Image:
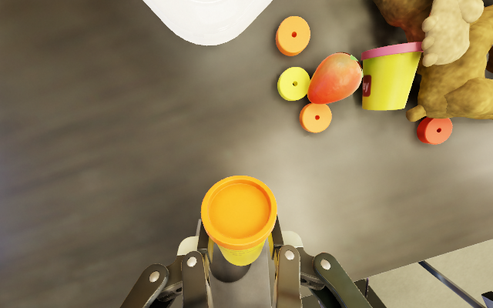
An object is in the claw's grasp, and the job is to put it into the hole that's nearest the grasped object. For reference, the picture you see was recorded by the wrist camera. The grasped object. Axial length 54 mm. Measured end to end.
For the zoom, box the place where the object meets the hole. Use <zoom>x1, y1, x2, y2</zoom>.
<zoom>170, 158, 320, 308</zoom>
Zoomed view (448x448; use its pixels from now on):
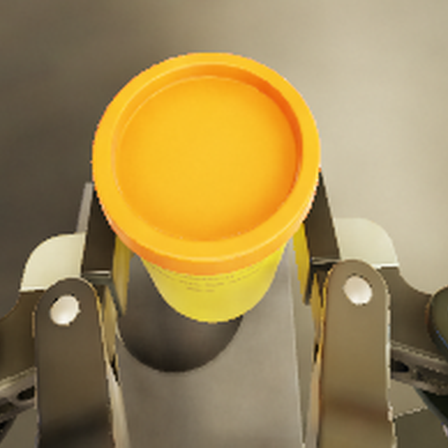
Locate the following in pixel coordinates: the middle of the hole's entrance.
[178, 285]
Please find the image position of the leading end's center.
[213, 247]
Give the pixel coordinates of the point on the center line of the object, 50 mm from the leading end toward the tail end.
[207, 149]
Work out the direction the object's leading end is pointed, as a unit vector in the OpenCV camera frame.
[0.01, 0.76, 0.65]
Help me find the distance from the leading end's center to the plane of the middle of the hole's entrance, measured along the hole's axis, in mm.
18.8 mm
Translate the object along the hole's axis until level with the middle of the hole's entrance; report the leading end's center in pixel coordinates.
[214, 268]
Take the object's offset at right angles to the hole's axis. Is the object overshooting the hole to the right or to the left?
right
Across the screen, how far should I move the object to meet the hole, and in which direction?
11.4 mm to the left
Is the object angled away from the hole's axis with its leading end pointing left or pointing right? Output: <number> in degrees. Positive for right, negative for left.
0
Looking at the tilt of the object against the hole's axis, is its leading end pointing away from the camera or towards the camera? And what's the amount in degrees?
towards, 5 degrees
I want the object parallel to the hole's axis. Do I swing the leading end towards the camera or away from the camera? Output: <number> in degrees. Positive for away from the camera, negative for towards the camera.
5
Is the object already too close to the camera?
No
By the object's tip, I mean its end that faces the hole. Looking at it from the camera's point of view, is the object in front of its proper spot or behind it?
behind
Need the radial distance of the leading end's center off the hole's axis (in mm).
11.7 mm
